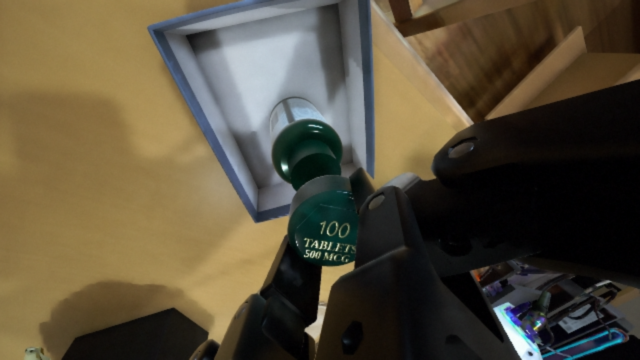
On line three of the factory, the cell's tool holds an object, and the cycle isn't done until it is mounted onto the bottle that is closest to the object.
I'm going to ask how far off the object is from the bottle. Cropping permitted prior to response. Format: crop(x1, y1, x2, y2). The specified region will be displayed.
crop(240, 130, 380, 270)
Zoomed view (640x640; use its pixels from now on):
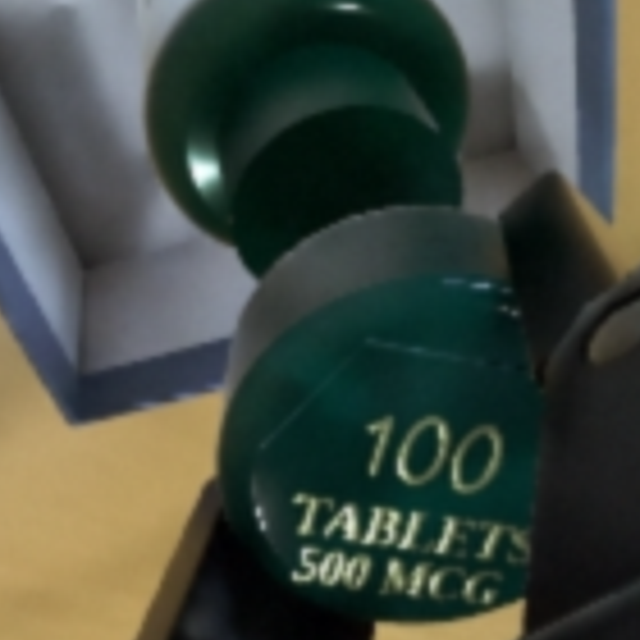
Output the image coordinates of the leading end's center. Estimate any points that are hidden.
[410, 369]
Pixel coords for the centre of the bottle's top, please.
[349, 213]
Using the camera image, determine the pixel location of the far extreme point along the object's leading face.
[459, 500]
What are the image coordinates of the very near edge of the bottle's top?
[310, 114]
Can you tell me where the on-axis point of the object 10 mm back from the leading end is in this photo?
[422, 425]
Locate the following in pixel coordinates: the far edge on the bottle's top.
[383, 298]
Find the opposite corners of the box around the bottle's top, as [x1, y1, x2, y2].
[230, 105, 463, 307]
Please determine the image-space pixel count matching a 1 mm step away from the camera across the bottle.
6.3
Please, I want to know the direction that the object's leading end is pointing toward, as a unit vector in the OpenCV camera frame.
[-0.08, -0.41, 0.91]
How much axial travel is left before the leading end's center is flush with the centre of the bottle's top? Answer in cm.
2.62 cm
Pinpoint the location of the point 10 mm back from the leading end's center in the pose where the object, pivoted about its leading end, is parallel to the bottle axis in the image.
[436, 436]
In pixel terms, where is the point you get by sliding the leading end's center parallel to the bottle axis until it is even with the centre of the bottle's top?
[358, 237]
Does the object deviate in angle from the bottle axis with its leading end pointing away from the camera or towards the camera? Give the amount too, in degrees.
11.6° away
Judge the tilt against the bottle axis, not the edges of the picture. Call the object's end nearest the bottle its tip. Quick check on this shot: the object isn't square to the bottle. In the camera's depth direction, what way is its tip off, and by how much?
Away from the camera, 11.6°
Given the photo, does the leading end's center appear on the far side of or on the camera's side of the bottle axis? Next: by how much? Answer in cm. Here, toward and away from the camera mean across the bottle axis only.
0.41 cm to the far side
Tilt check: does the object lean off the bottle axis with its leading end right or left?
right
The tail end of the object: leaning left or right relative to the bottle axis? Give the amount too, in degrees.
5.1° left
